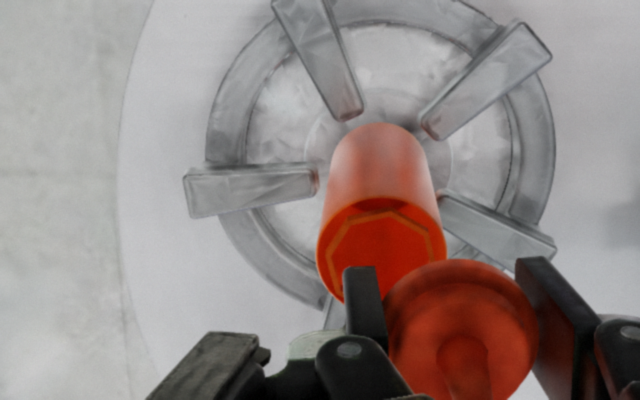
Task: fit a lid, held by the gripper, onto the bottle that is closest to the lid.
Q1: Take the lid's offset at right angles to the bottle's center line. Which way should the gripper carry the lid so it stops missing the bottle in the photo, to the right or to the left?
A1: It should carry it to the left.
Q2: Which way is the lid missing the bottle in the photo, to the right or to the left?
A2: It's missing it to the right.
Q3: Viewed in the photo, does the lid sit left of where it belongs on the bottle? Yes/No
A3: No
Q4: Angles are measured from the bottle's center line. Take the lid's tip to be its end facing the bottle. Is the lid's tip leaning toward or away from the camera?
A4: It's leaning away from the camera.
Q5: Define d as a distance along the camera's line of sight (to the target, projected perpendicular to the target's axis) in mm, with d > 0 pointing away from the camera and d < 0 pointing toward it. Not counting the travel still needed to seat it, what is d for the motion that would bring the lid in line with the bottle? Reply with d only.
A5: -4.3
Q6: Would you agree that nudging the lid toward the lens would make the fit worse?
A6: No
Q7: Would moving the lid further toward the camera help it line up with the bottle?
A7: Yes
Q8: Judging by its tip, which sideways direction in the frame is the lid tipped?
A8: Left
